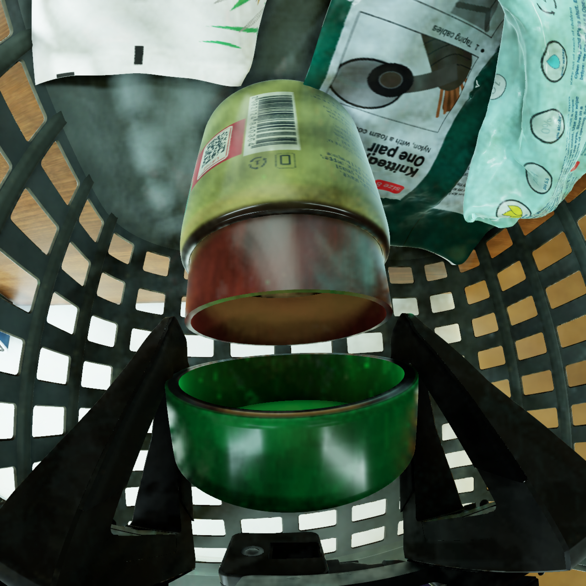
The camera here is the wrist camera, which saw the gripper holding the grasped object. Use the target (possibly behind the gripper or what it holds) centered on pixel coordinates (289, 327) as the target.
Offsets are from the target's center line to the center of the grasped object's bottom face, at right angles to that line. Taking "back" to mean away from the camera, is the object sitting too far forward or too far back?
too far forward
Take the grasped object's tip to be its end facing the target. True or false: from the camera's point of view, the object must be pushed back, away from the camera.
True
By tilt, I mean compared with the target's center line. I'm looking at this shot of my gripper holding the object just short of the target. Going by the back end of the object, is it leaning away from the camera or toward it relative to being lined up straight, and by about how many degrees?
Away from the camera, 18°
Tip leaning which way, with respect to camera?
Toward the camera.
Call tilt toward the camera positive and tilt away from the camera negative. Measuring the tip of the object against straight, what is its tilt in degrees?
+18°
